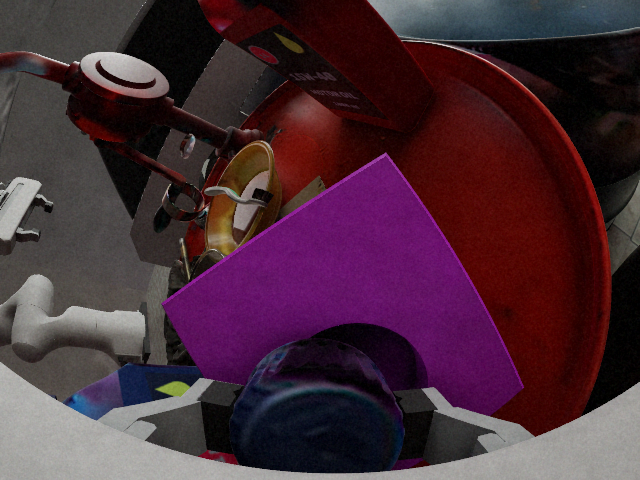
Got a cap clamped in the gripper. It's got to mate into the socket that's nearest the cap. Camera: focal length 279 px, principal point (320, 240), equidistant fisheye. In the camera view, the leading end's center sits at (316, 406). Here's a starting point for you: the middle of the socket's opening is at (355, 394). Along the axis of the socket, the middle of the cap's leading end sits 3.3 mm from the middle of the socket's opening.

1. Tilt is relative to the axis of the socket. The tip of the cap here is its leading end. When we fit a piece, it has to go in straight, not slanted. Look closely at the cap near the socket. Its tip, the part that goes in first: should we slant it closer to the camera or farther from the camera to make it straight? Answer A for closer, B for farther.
A
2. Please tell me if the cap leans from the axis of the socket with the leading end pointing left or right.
Left
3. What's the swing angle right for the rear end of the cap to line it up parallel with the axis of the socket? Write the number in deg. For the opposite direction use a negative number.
-5
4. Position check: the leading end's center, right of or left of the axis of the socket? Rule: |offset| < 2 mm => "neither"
Left
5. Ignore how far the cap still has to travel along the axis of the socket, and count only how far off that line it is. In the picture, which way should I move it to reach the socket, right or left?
right
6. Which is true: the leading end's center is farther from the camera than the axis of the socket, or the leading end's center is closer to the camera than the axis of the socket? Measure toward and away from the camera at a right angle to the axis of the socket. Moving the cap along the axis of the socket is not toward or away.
Farther
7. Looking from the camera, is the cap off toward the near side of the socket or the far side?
Far side
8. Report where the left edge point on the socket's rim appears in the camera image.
(280, 390)
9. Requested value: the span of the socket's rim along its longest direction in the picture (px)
148 px
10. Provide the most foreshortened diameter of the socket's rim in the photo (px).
127 px
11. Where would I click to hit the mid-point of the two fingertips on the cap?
(316, 407)
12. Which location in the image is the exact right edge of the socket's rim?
(427, 391)
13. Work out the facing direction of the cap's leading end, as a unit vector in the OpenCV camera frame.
[-0.01, 0.16, 0.99]
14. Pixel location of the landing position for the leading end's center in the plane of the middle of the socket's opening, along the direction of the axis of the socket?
(317, 401)
